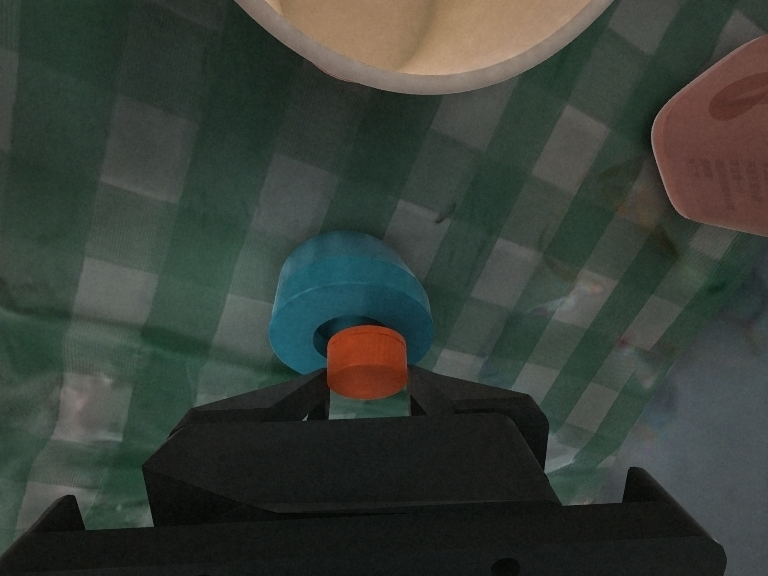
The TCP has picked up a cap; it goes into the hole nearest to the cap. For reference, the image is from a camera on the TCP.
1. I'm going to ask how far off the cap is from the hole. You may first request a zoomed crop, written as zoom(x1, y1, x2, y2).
zoom(250, 230, 440, 420)
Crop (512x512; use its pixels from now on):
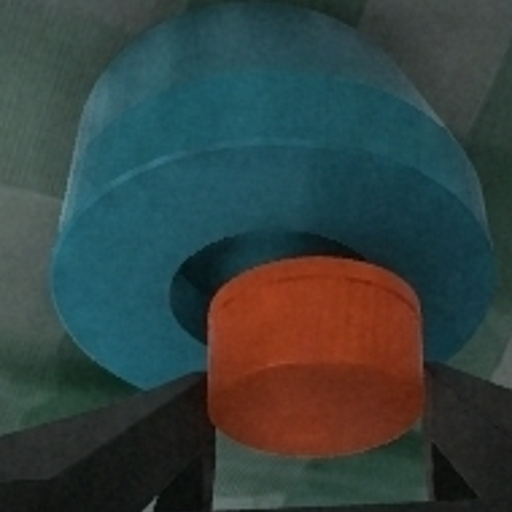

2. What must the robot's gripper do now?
Tilt the cap's rear end 5° toward the camera, pivoting on its leading end. Shift the cap 6 mm left. Then push it straight in.

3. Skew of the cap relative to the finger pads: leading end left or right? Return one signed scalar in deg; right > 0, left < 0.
0

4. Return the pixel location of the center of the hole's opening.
[276, 300]

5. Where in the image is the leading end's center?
[315, 316]

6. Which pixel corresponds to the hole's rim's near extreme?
[274, 230]

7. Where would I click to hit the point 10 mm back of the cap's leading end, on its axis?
[316, 374]

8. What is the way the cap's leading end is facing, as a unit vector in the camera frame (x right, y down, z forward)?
[-0.05, -0.76, 0.64]

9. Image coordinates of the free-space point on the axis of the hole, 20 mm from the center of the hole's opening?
[275, 411]

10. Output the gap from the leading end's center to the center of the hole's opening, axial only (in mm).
4 mm

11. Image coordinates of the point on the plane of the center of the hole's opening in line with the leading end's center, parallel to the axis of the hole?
[314, 297]

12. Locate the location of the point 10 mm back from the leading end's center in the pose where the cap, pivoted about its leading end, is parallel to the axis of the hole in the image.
[316, 371]
